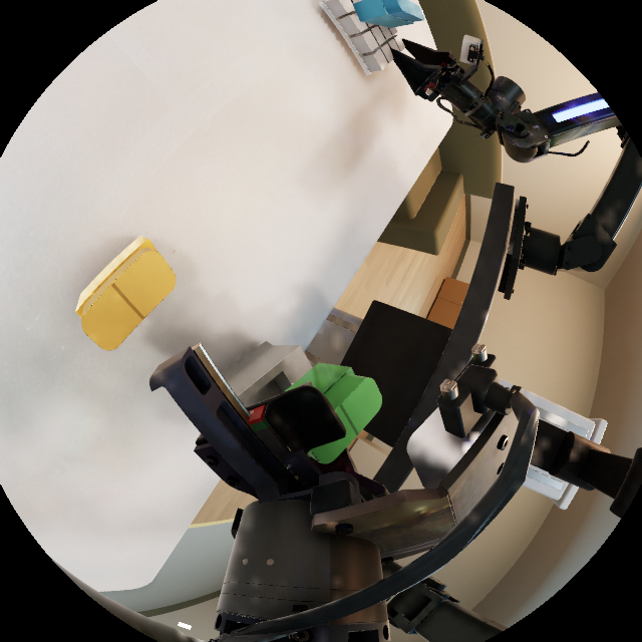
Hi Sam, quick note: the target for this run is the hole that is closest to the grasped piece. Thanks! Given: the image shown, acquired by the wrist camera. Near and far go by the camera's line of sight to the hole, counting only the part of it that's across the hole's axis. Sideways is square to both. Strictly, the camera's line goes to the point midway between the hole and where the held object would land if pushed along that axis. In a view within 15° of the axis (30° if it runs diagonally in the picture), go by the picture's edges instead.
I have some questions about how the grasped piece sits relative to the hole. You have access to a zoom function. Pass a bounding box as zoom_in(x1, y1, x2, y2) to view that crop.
zoom_in(210, 300, 420, 510)
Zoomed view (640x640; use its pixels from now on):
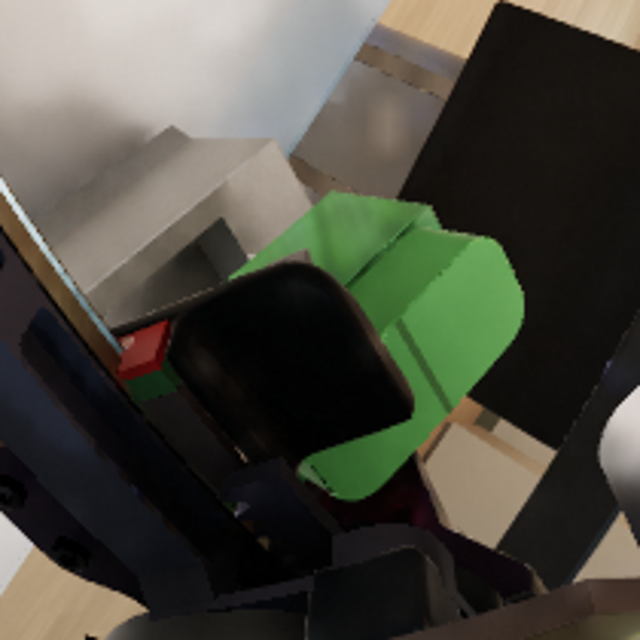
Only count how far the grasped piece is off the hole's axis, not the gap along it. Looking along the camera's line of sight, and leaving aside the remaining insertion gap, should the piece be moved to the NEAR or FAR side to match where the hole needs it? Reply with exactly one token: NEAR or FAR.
NEAR
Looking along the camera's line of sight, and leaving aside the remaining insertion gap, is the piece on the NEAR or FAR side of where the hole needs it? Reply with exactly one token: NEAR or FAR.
FAR
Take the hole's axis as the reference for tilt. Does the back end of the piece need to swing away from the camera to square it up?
Yes
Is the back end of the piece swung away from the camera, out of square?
No
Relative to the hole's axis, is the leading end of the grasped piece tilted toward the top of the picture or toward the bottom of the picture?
up
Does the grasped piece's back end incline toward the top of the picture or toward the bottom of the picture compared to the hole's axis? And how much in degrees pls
down, 3.6°
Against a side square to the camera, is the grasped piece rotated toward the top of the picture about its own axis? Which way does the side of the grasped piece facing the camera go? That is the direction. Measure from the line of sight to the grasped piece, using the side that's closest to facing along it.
yes
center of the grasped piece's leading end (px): x=275, y=308
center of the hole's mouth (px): x=169, y=330
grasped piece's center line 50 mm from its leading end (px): x=402, y=360
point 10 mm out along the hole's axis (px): x=186, y=338
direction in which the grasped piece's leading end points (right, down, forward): [-0.58, 0.05, 0.81]
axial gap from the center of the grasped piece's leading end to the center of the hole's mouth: 26 mm
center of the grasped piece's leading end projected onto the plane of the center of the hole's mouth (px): x=224, y=292
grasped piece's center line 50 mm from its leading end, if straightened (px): x=414, y=348
